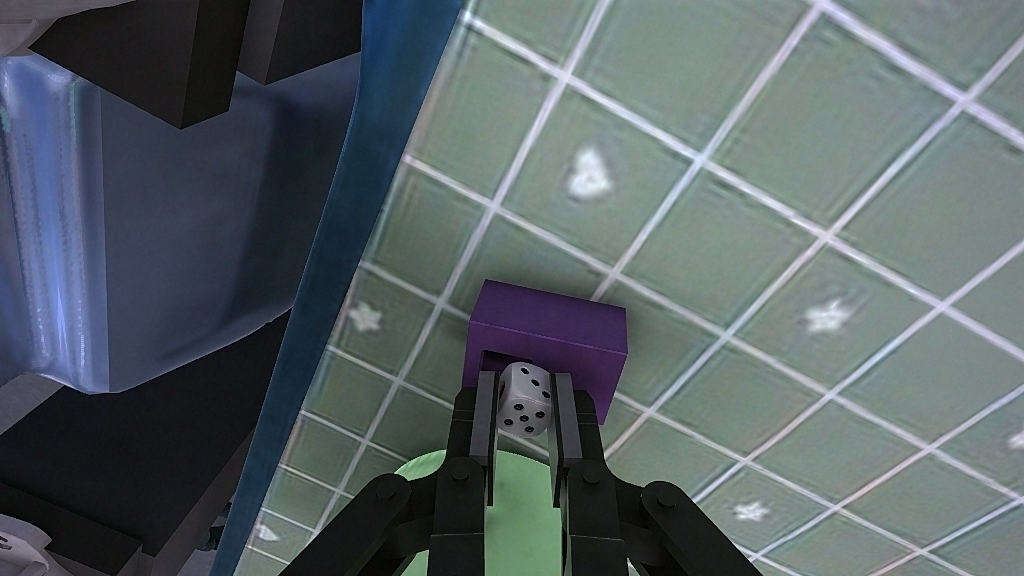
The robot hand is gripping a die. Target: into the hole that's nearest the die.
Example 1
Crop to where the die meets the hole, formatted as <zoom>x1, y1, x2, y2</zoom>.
<zoom>460, 300, 610, 450</zoom>
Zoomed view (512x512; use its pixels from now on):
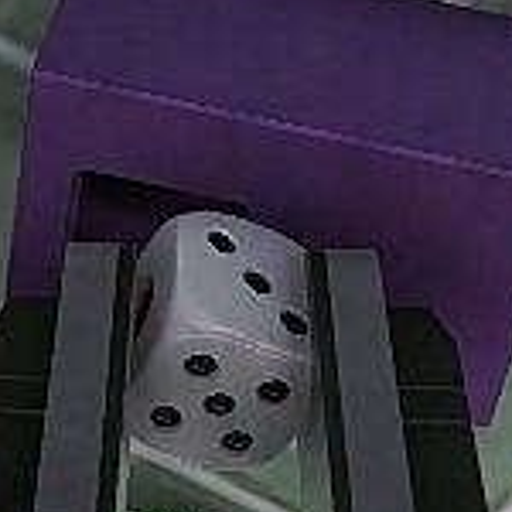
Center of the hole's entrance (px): (149, 252)
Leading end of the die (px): (217, 278)
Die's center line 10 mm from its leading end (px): (218, 349)
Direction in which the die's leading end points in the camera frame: [0.01, -0.54, 0.84]
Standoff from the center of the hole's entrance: 2.4 mm
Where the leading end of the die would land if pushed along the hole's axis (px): (220, 262)
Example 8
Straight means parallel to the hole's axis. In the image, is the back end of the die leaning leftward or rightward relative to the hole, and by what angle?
Rightward, 8°
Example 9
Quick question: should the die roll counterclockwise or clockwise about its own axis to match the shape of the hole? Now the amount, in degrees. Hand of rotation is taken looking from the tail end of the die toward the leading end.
17 degrees counterclockwise
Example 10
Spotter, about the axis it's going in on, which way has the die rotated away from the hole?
Clockwise
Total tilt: 8 degrees
